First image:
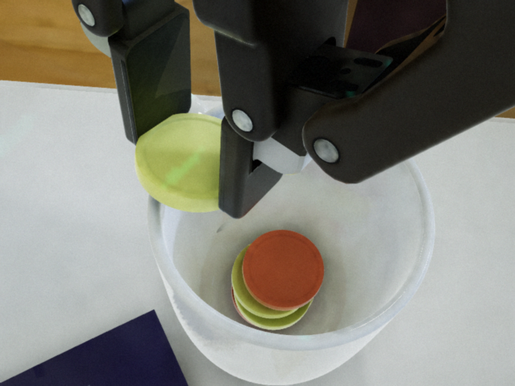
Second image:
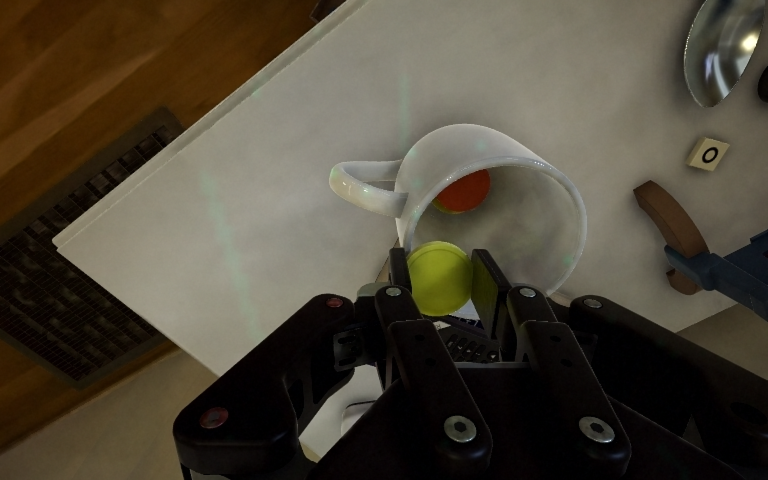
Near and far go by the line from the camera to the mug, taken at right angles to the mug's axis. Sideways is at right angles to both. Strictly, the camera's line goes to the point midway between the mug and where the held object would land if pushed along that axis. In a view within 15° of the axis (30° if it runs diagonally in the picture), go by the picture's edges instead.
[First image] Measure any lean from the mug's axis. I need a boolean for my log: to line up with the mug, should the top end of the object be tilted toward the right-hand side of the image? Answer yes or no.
no
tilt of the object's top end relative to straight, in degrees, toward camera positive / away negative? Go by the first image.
-12°
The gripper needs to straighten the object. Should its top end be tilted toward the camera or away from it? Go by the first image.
toward
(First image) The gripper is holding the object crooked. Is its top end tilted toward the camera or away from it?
away
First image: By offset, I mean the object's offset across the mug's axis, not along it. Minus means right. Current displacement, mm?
28.1 mm
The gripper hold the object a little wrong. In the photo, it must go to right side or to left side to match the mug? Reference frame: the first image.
Right side
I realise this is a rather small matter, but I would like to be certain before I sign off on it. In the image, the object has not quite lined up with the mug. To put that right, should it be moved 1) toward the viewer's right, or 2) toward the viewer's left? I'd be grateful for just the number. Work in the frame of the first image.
1
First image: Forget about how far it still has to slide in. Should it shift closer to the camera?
Yes
